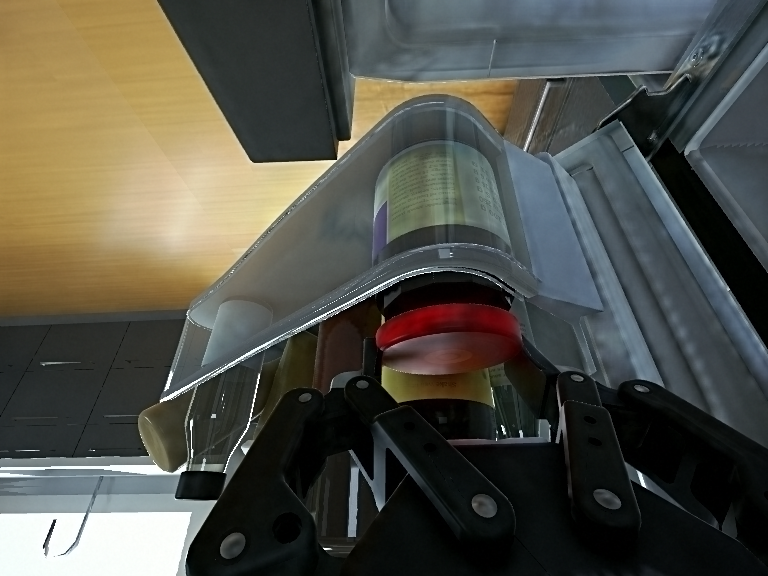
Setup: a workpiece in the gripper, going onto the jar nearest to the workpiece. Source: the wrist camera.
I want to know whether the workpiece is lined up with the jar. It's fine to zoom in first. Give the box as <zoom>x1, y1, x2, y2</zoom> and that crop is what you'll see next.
<zoom>290, 160, 550, 420</zoom>
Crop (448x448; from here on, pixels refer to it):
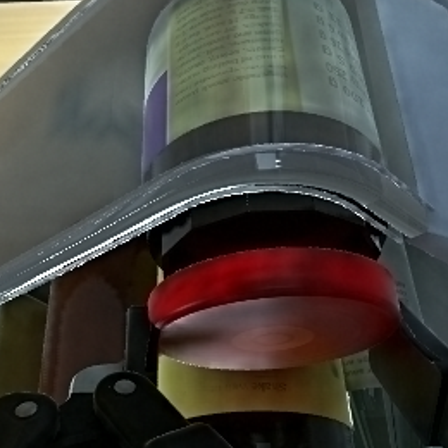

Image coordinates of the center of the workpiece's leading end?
(267, 299)

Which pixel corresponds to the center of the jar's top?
(267, 269)

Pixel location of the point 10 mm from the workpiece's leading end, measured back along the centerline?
(272, 335)

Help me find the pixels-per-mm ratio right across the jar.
3.8

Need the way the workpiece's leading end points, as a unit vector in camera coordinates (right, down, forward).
[-0.02, -0.88, 0.48]

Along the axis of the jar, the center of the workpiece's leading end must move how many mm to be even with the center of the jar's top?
6.5 mm

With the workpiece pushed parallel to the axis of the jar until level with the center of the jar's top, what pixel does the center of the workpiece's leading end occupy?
(265, 277)

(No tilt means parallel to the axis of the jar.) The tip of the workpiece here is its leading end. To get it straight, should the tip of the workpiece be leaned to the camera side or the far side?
Lean it 3° to the far side.

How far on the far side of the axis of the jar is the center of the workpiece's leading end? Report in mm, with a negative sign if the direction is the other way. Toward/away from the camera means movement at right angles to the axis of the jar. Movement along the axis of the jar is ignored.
4.7

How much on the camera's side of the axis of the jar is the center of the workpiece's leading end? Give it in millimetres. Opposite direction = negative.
-4.7
